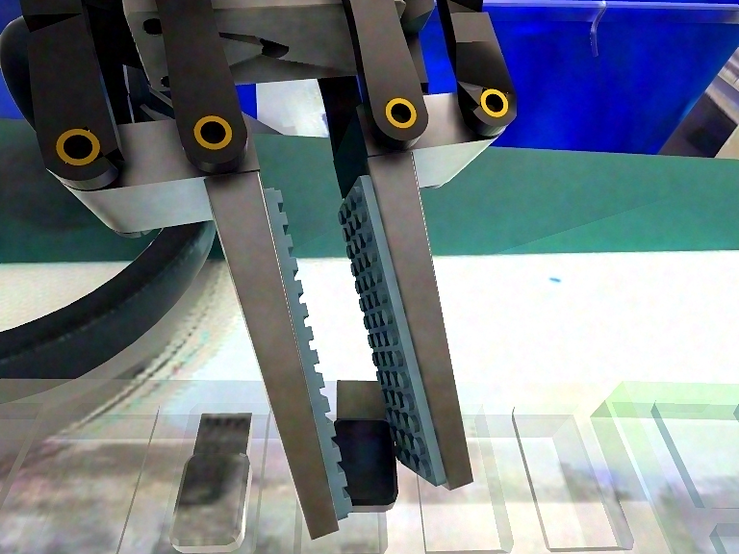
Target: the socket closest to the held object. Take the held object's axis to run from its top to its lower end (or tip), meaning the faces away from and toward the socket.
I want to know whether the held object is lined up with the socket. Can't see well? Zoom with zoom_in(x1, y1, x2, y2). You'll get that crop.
zoom_in(220, 294, 480, 554)
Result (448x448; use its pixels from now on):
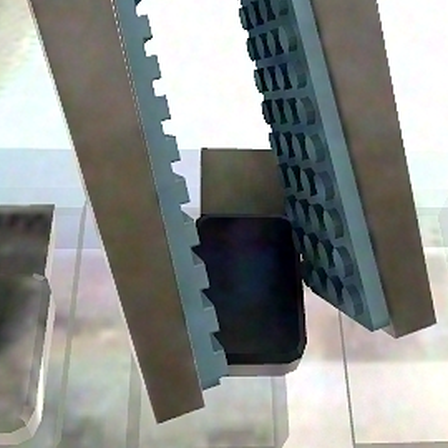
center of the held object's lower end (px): (242, 263)
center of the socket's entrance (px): (208, 306)
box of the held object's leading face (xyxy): [188, 166, 300, 379]
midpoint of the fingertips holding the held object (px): (266, 307)
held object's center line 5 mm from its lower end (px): (245, 249)
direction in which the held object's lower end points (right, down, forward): [-0.10, 0.66, 0.75]
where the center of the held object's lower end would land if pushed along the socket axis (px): (241, 267)
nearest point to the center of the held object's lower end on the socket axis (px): (208, 303)
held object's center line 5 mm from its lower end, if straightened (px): (244, 248)

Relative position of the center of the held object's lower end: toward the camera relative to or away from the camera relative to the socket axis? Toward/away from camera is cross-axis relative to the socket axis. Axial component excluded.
away

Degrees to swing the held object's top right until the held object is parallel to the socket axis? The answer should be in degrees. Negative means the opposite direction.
-1

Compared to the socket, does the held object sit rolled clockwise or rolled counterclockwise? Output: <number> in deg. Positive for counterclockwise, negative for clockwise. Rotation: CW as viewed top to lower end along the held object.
0

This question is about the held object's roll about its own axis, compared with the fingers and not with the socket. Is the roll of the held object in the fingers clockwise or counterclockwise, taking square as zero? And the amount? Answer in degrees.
clockwise, 17 deg
